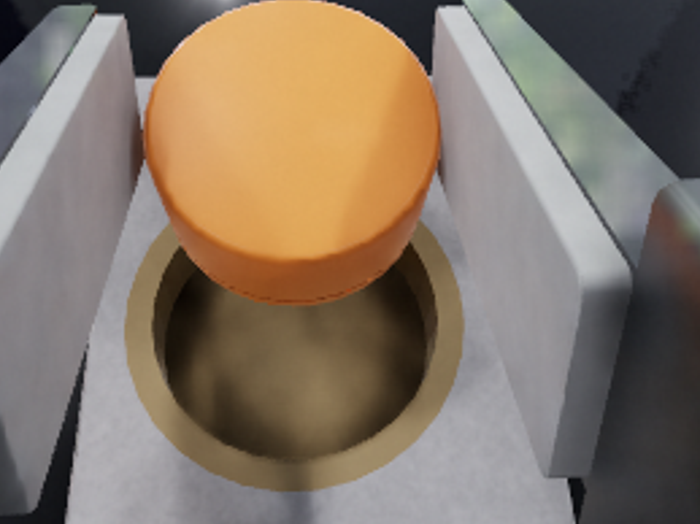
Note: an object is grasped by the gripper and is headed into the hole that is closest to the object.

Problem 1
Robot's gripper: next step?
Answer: Swing the object's top 8.2 deg away from the viewer, pivoting on its leading end. Move the object 12.7 mm toward the viewer. Then slide it straight in.
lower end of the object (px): (295,181)
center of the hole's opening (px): (296,311)
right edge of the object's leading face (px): (422,178)
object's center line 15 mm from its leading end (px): (294,128)
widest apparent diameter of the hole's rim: 286 px
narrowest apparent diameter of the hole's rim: 270 px
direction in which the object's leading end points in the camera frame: [-0.05, 0.40, 0.92]
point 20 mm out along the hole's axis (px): (295,244)
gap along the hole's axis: 12.3 mm
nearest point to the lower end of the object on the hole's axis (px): (295,273)
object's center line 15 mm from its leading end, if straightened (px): (295,112)
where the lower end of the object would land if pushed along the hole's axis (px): (296,225)
